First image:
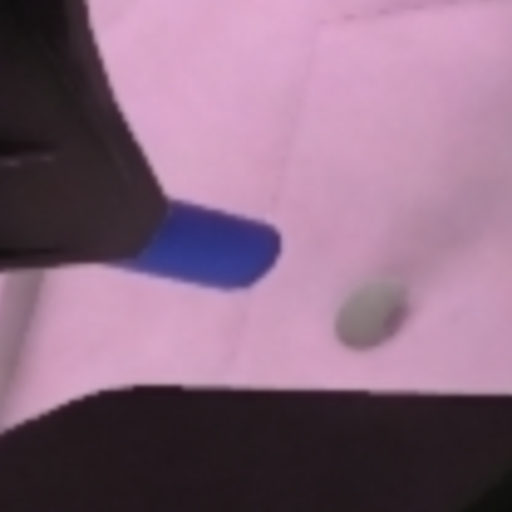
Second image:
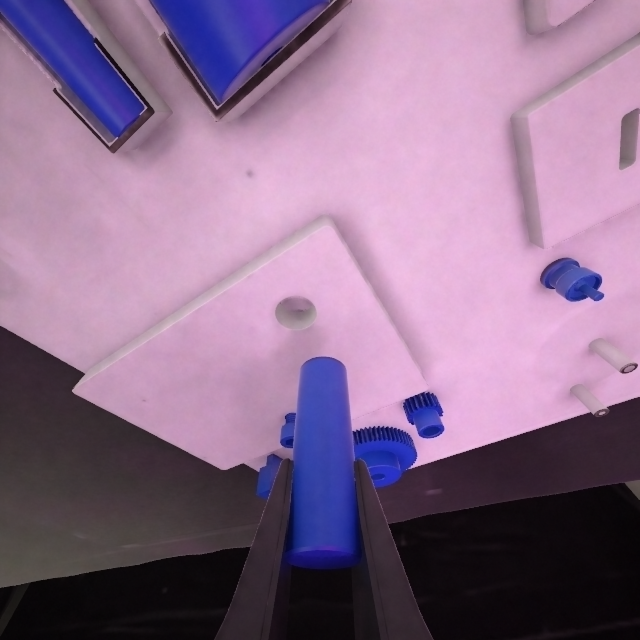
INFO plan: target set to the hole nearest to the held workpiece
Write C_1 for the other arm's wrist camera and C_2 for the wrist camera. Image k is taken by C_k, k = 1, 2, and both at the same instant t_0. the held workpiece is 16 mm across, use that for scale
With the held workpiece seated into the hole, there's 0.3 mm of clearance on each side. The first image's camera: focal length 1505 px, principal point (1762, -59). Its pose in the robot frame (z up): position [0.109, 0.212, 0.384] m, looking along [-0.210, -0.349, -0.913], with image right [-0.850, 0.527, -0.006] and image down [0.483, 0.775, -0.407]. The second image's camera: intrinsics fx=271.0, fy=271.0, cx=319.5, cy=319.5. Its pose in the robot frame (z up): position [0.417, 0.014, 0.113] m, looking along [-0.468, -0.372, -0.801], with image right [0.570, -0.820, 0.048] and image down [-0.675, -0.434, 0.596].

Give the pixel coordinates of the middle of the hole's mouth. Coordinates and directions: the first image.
(372, 312)

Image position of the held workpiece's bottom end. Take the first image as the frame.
(244, 256)

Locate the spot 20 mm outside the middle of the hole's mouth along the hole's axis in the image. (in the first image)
(297, 297)

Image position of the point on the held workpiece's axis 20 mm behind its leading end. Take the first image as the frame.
(161, 237)

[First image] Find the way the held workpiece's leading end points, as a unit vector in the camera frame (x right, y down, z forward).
[-0.05, 0.40, 0.92]

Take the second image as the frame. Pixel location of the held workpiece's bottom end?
(323, 371)

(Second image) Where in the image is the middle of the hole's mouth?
(296, 314)

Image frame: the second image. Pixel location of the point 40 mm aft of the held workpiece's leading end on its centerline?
(323, 508)

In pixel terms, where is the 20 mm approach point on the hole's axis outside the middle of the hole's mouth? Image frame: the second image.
(294, 346)

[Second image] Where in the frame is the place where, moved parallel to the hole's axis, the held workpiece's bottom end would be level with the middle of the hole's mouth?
(319, 321)

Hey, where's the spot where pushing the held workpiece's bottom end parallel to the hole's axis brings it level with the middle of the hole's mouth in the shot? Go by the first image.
(354, 281)

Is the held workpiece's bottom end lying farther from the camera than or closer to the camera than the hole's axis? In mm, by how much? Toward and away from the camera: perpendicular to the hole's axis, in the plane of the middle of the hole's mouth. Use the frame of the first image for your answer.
Farther, 8.6 mm

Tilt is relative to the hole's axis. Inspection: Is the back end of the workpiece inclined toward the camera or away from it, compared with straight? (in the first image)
The back end is inclined 3° toward the camera.

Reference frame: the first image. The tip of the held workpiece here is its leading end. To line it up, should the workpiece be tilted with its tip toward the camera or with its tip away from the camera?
Tilt it 3° with its tip toward the camera.
